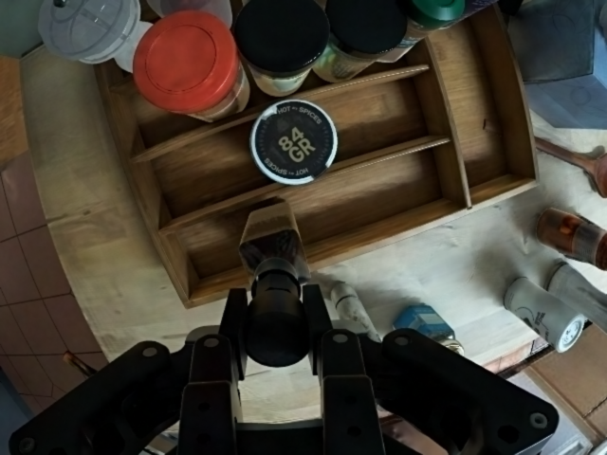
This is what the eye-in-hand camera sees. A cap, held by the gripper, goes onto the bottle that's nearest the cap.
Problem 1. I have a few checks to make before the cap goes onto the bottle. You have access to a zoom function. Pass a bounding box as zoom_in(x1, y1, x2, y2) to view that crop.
zoom_in(230, 270, 330, 370)
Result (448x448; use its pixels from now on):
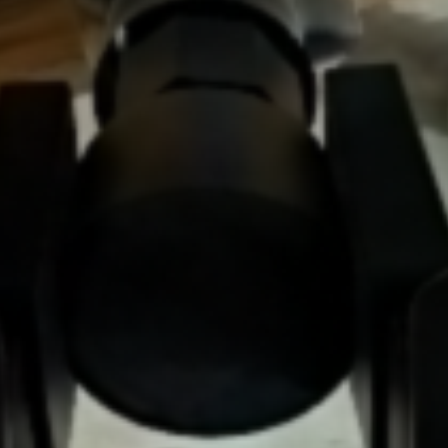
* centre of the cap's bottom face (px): (205, 203)
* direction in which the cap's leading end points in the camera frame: [-0.09, -0.27, 0.96]
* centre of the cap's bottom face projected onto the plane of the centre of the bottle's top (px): (204, 154)
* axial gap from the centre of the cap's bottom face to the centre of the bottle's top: 10 mm

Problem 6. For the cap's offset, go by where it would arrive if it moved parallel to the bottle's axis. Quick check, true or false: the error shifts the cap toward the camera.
True

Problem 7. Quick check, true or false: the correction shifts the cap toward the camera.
False
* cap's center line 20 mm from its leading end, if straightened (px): (209, 326)
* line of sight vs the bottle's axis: 30°
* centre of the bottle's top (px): (206, 167)
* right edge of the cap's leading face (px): (340, 199)
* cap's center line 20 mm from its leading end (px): (209, 327)
